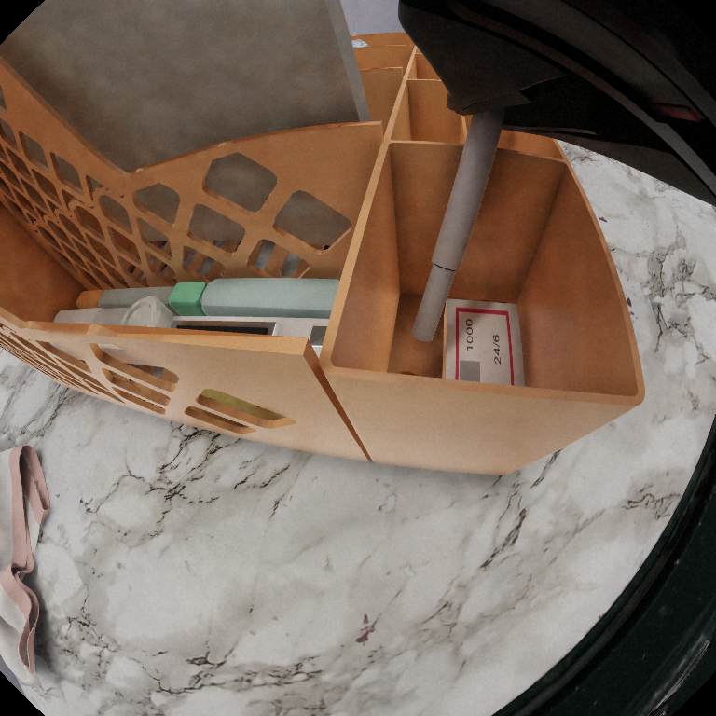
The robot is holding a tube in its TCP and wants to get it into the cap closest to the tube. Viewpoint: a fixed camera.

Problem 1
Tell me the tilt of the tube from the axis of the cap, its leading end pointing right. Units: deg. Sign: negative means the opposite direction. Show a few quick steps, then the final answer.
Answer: Leading end at (421, 336)
50 mm back along its center line: (467, 193)
If it were straight, that would be at (460, 194)
The difference has a component of 6.5 px right
At about 3.18 px/mm, that's 6.5 / 3.18 = 2.0 mm
Its tail end leans asin(2.0 / 50) = 2° that way, so its leading end points left
Answer: -2

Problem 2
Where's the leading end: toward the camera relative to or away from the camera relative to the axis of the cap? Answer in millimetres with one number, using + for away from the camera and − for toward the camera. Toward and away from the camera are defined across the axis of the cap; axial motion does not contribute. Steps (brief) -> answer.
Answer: Leading end at (421, 336), cap at (412, 377)
Gap along the axis ≈ 14.2 mm
Pushed straight in, it lands at (410, 373)
Its miss has a component of 3.1 px away from the camera
Scale that way ≈ 1.01 px/mm
Offset = 3.1 / 1.01 = 3.1 mm
Answer: 3.1

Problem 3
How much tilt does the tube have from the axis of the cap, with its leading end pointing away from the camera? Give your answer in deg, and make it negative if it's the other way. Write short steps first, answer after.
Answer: Leading end at (421, 336)
50 mm back along its center line: (467, 193)
If it were straight, that would be at (460, 194)
The difference has a component of 4.8 px toward the camera
At about 0.63 px/mm, that's 4.8 / 0.63 = 7.6 mm
Its tail end leans asin(7.6 / 50) = 9° that way, so its leading end points away from the camera
Answer: 9

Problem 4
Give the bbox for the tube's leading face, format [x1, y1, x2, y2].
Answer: [411, 331, 432, 341]

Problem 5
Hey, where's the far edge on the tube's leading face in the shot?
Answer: (423, 332)

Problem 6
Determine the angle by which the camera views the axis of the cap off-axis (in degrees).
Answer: 69°

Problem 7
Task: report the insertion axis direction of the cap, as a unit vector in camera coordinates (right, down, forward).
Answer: [-0.23, 0.91, 0.35]

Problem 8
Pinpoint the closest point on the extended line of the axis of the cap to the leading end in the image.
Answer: (424, 339)
